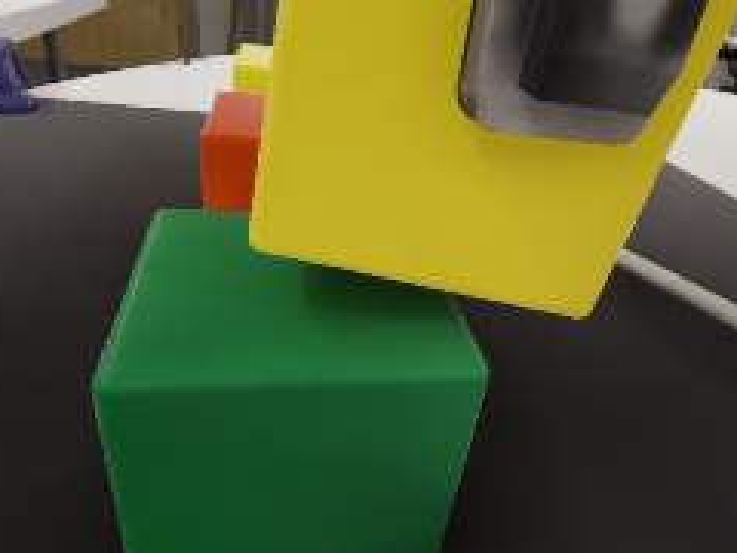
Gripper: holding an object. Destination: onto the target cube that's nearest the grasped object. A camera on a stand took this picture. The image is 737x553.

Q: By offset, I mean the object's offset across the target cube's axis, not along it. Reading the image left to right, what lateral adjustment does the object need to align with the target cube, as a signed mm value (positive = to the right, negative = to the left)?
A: -18.7 mm

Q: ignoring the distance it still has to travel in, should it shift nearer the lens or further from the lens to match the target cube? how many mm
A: nearer the lens, 12.3 mm

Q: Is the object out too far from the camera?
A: Yes

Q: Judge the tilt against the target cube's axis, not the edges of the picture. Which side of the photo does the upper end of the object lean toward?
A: The right.

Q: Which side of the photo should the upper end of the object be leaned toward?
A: The left.

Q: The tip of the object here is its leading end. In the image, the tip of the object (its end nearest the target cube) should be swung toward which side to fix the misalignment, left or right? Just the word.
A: right

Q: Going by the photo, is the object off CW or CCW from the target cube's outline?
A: It's off 11° CW.

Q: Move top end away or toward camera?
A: toward

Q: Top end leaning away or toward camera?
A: away

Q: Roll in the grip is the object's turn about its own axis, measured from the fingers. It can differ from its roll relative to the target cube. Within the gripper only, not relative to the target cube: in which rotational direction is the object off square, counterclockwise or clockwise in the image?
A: Clockwise

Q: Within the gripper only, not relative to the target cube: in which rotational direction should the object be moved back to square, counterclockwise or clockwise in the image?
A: Counterclockwise

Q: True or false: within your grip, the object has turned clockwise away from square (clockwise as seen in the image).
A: True
